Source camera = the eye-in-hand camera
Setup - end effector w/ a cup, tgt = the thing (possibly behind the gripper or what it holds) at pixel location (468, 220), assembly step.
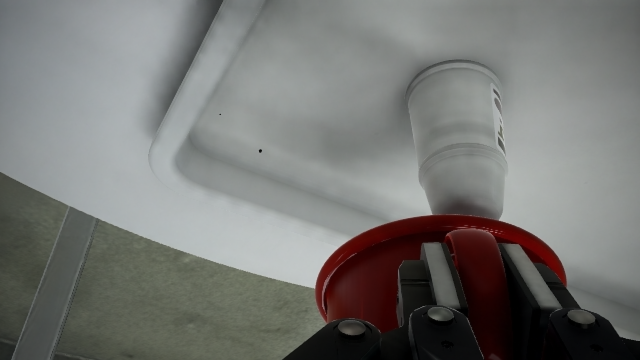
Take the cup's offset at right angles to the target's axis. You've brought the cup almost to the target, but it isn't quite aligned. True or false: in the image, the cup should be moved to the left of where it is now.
False
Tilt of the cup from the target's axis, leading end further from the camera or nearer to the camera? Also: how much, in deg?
Further, 7°
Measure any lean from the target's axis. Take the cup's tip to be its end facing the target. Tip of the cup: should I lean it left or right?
Right.
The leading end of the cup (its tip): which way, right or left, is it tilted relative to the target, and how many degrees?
Left, 2°
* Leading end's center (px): (436,290)
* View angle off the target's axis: 57°
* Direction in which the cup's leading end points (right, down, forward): [0.04, -0.71, 0.70]
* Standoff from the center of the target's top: 30.5 mm
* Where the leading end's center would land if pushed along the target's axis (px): (431,222)
